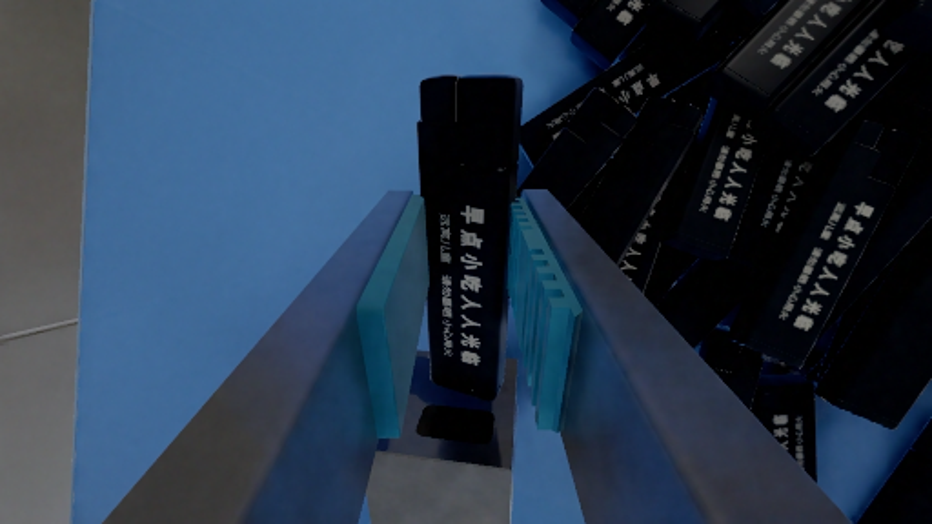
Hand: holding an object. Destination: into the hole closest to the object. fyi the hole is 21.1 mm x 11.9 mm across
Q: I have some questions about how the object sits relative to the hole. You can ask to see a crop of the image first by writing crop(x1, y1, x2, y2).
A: crop(230, 50, 690, 510)
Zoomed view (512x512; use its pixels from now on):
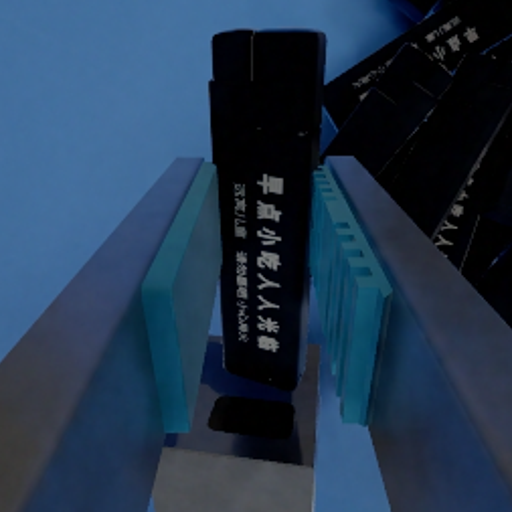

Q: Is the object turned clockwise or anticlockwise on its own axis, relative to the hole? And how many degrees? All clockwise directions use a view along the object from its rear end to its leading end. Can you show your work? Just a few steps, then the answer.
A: Across its leading end, its midline runs from (230, 358) to (301, 380)
Matched to the hole, that would run from (227, 364) to (303, 373)
So it's rolled about 13° clockwise
Answer: clockwise, 13 degrees

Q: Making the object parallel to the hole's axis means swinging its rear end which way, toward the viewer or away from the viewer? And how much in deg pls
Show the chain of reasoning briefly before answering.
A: If it were straight, the object would be seen about 51° from end-on
It's seen about 45° from end-on
Its rear end leans 51 - 45 = 6° toward the viewer, so its leading end points away from the viewer
Answer: away, 6 degrees

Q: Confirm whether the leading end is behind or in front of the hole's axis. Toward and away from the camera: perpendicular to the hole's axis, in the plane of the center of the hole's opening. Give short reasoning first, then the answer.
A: Leading end at (264, 368), hole at (251, 415)
Gap along the axis ≈ 9.3 mm
Pushed straight in, it lands at (264, 397)
Its miss has a component of 18.2 px away from the viewer
Scale that way ≈ 2.87 px/mm
Offset = 18.2 / 2.87 = 6.3 mm
Answer: behind

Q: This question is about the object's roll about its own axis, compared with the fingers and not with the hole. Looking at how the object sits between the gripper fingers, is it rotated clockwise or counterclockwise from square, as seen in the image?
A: Clockwise

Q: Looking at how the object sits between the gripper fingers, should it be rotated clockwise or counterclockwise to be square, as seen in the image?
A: Counterclockwise

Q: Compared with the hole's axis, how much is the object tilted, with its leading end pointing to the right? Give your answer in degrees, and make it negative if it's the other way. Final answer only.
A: -1

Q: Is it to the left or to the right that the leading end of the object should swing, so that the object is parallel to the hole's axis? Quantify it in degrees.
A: right, 1 degree

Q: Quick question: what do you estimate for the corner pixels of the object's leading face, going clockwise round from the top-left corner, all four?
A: (238, 345), (307, 365), (294, 396), (220, 372)

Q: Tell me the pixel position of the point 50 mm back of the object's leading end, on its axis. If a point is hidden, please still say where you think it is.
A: (265, 185)

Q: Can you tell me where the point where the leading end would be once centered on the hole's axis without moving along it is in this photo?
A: (250, 386)
